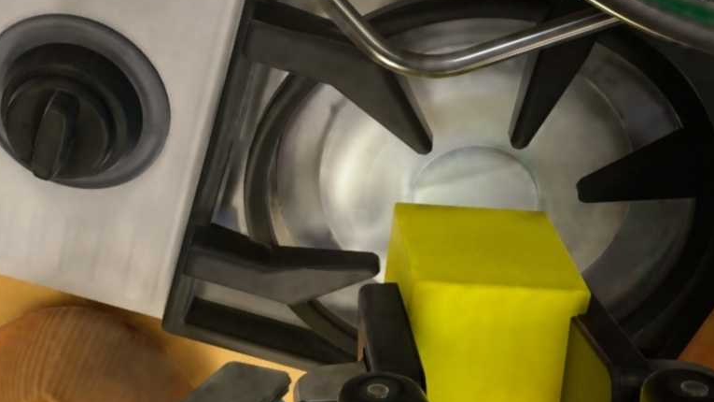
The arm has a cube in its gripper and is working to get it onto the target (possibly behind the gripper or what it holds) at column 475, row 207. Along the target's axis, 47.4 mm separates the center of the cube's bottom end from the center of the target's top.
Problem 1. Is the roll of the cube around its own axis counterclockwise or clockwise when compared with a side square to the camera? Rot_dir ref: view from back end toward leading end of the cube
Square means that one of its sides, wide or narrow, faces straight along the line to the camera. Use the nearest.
clockwise

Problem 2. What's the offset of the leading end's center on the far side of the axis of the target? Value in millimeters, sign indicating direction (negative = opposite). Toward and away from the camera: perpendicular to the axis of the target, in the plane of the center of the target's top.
-17.9

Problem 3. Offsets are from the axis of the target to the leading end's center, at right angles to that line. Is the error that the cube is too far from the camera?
No

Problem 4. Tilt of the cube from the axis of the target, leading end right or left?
left

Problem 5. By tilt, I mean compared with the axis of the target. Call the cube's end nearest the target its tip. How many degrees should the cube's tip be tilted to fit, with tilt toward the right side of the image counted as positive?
7.5°

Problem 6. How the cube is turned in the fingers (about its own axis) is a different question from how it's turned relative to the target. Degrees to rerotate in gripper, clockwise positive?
-5.2°

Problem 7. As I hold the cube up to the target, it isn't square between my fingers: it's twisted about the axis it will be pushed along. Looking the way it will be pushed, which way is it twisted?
Clockwise

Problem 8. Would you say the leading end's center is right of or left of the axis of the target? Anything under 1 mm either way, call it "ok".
left

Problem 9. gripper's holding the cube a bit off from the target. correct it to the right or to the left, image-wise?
to the right

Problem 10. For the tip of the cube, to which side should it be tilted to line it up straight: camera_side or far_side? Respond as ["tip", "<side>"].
["tip", "camera_side"]

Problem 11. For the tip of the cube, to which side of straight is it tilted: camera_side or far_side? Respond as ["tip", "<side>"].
["tip", "far_side"]
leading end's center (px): [458, 271]
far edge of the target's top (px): [479, 254]
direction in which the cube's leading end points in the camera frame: [0.00, -0.43, 0.90]
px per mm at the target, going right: 4.1
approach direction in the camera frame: [0.11, -0.54, 0.83]
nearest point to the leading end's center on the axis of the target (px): [490, 337]
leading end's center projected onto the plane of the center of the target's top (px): [448, 148]
